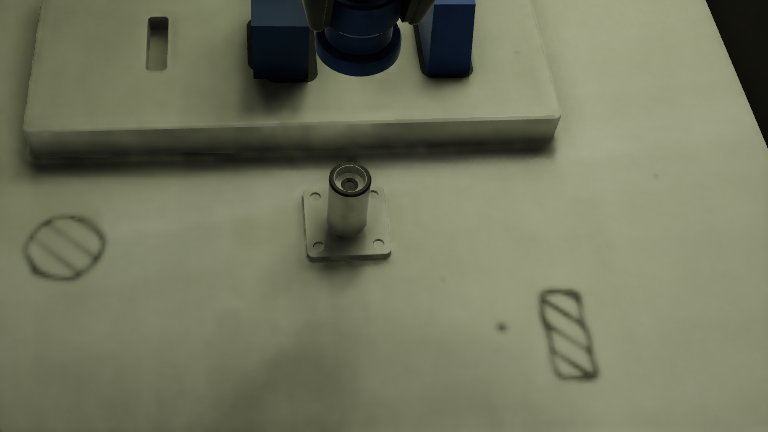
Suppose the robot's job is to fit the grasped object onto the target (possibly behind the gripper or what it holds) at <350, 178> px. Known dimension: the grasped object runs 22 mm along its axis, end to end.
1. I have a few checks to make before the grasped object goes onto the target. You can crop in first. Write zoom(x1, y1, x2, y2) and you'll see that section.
zoom(150, 0, 470, 320)
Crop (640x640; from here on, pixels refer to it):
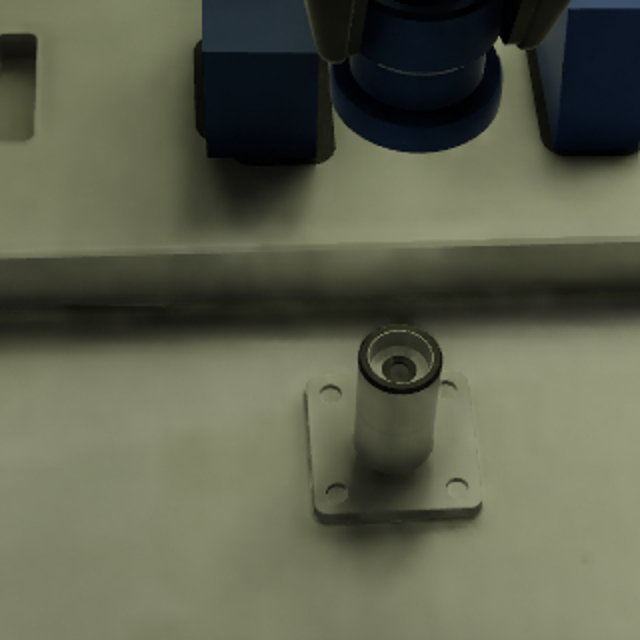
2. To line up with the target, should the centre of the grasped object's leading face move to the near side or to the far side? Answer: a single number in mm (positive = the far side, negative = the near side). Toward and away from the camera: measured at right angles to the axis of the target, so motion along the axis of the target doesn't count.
-5
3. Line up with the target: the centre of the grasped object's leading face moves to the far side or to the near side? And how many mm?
near side, 5 mm
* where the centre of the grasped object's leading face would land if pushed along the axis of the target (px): (396,317)
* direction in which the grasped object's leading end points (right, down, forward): [-0.07, 0.56, 0.83]
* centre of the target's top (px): (400,356)
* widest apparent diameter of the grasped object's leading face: 172 px
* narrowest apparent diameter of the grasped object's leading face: 122 px
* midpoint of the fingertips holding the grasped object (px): (431,30)
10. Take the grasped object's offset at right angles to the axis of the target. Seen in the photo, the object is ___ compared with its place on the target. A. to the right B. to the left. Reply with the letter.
B
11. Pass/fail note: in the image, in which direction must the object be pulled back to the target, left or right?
Right
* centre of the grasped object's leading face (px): (415,94)
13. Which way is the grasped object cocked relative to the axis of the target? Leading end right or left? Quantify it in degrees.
right, 1°
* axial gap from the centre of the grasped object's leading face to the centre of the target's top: 31 mm
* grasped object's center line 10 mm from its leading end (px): (420,6)
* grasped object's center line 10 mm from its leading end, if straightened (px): (422,7)
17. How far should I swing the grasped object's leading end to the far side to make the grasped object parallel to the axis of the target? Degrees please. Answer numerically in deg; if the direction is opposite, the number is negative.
0
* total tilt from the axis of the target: 1°
